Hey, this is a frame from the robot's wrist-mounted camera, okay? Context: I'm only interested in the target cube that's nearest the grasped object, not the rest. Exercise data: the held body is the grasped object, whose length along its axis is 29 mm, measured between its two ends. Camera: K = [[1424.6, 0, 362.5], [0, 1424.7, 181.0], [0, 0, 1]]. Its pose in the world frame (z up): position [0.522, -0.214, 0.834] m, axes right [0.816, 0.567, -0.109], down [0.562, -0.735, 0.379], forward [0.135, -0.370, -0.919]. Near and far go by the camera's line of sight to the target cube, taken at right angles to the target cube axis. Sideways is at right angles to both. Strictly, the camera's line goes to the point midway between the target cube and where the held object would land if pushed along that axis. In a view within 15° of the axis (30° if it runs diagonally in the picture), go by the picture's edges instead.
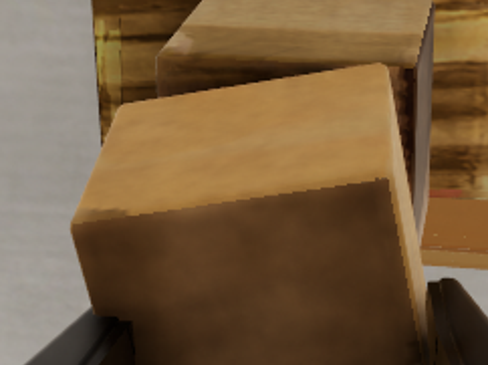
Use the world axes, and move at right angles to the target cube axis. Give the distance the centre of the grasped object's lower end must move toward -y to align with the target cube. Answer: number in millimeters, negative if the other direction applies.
-0.4
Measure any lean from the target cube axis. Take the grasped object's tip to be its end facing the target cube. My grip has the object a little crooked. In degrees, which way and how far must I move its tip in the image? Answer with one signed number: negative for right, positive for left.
-7°
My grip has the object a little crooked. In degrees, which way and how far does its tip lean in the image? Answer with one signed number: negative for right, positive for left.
7°
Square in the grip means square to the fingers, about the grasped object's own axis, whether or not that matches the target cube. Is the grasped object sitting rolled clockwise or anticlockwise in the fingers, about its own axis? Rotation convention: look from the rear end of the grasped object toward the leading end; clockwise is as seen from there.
anticlockwise
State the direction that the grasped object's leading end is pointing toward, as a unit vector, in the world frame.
[-0.11, -0.03, -0.99]
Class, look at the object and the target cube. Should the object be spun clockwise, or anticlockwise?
clockwise
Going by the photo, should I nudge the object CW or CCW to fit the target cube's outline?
Nudge it 10° CW.
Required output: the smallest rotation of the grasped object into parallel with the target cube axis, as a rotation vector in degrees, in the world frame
[2, -7, 0]
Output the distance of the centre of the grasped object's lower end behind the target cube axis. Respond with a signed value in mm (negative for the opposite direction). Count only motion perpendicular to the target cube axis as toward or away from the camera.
0.4
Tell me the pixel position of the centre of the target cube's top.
[285, 183]
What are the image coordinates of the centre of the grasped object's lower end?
[277, 203]
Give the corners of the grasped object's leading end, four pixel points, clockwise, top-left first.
[116, 102], [386, 58], [428, 298], [176, 335]
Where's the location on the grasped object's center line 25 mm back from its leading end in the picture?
[263, 318]
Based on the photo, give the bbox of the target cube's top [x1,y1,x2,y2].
[151, 52, 418, 307]
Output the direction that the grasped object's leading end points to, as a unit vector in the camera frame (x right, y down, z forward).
[0.00, -0.42, 0.91]
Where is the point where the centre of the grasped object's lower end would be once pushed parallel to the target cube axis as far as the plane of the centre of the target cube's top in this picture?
[284, 186]
